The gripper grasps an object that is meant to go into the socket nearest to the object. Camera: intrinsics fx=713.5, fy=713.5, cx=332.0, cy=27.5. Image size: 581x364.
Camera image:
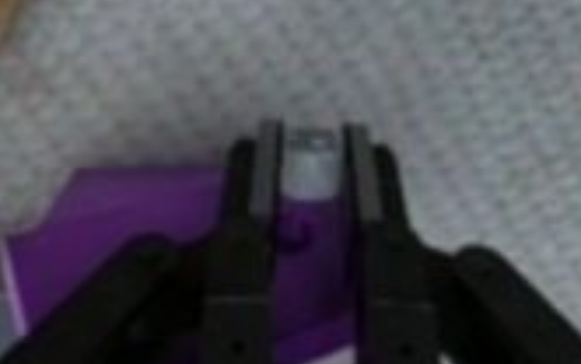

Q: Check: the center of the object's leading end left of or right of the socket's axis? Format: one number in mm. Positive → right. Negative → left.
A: 5

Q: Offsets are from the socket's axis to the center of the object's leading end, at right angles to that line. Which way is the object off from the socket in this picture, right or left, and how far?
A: Right, 5 mm

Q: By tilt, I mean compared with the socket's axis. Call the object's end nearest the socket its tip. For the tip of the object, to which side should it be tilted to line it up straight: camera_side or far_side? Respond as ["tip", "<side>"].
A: ["tip", "far_side"]

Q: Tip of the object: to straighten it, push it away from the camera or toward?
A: Away

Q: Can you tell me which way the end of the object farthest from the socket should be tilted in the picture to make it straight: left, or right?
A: Right
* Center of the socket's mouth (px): (284, 232)
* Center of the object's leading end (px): (309, 192)
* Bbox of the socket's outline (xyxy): [254, 212, 314, 254]
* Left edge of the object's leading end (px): (280, 190)
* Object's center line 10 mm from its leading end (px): (311, 155)
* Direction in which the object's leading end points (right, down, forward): [-0.06, 1.00, 0.08]
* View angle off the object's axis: 72.5°
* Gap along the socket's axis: 17 mm
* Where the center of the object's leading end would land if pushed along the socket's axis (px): (301, 241)
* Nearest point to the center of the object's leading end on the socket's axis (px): (291, 184)
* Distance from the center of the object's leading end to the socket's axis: 5 mm
